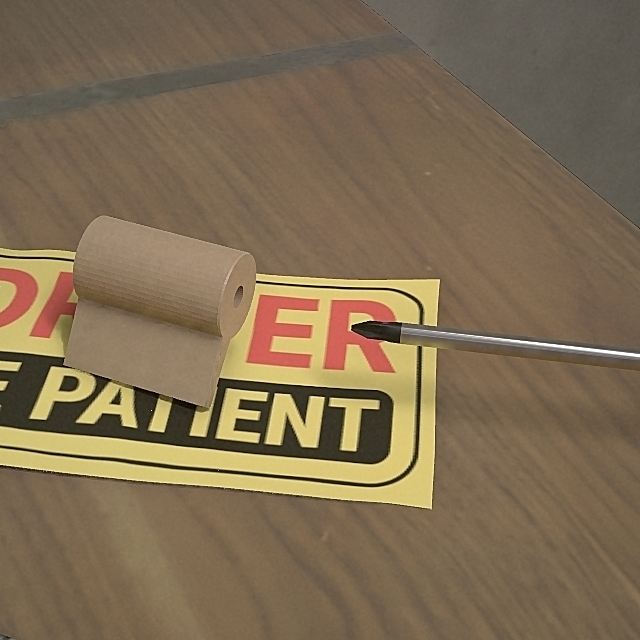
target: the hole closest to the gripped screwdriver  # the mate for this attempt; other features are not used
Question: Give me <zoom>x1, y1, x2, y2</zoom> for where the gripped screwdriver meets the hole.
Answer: <zoom>140, 180, 450, 490</zoom>
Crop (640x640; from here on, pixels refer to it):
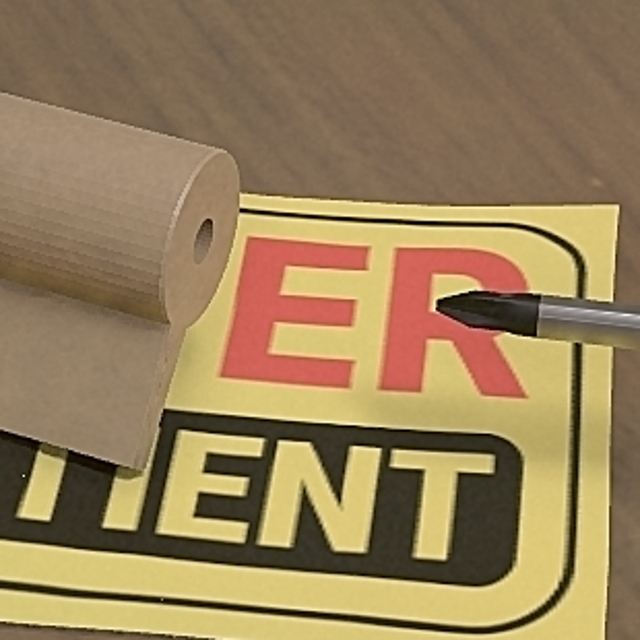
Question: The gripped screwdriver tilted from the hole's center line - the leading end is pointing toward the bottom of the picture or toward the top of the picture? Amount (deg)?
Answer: 9° down
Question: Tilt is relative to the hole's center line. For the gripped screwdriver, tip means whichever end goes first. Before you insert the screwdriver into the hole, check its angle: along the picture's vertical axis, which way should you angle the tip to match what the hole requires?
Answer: Up
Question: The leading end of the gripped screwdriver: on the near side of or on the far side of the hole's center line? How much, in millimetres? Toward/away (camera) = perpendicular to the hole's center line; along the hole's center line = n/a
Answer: 0.3 mm to the near side
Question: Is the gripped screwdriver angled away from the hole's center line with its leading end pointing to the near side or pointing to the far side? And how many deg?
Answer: 10° to the near side
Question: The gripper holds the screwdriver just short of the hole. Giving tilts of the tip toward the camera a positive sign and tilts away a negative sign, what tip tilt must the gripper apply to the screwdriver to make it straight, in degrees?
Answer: -10°
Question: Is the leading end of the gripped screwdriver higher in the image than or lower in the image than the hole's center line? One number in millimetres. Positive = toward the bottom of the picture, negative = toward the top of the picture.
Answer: 0.1
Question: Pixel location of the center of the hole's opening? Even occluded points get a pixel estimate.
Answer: x=203, y=241
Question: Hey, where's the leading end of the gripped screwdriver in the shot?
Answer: x=436, y=304
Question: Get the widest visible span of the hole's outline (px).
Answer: 48
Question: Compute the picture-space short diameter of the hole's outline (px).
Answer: 16
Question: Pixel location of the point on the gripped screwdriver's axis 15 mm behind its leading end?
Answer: x=546, y=317
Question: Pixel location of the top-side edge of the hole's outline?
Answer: x=209, y=217
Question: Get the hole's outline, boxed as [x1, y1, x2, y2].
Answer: [193, 217, 213, 264]
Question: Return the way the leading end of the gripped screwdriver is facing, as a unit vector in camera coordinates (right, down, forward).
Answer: [-0.99, -0.11, 0.10]
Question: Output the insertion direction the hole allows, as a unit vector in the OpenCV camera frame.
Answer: [-0.93, -0.25, 0.27]
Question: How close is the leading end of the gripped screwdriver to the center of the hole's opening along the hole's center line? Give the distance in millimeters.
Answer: 34.7 mm
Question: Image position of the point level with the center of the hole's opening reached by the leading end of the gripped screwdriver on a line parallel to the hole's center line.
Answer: x=202, y=241
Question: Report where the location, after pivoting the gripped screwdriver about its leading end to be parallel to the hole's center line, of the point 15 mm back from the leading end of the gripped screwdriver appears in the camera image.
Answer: x=541, y=332
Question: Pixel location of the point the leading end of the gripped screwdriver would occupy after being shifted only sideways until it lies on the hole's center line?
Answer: x=436, y=304
